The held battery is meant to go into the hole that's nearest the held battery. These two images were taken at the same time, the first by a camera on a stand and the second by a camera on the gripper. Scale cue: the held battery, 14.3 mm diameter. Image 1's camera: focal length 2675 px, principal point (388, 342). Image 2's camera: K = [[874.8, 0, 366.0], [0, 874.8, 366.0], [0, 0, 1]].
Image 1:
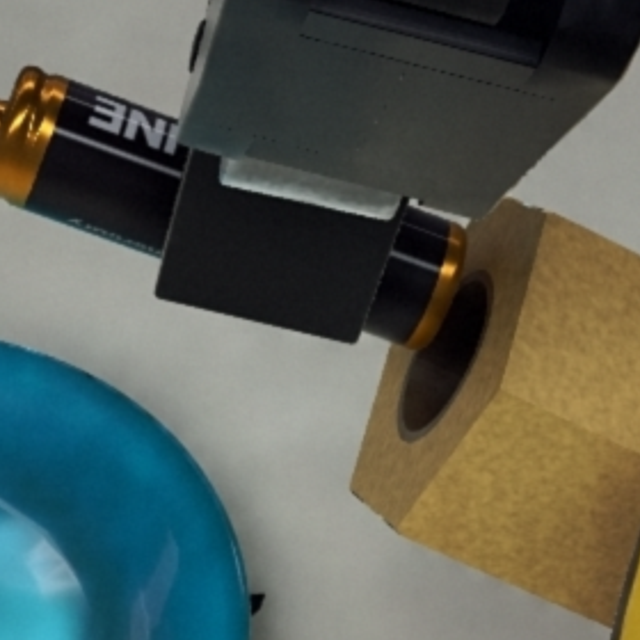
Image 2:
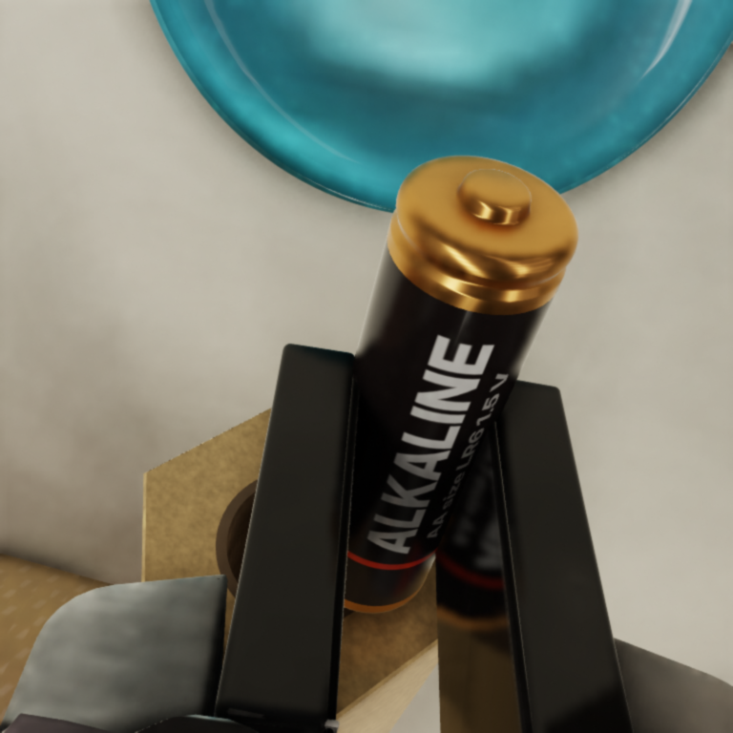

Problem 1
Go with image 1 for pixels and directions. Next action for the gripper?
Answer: Tilt the held battery's tail end 5° up in the image and 6° closer to the camera, pivoting on its leading end. Shift the held battery 6 mm down in the image and 4 mm closer to the camera. Then slide it straight in.
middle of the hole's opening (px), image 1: (444, 355)
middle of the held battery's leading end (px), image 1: (444, 290)
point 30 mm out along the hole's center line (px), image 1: (185, 234)
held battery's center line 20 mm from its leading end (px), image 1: (265, 224)
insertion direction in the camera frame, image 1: [0.87, 0.40, 0.29]
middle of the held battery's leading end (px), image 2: (365, 559)
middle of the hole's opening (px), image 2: (301, 544)
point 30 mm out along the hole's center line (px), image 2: (339, 394)
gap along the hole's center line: 2 mm
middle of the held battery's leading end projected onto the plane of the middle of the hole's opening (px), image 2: (362, 566)
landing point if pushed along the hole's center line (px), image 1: (458, 297)
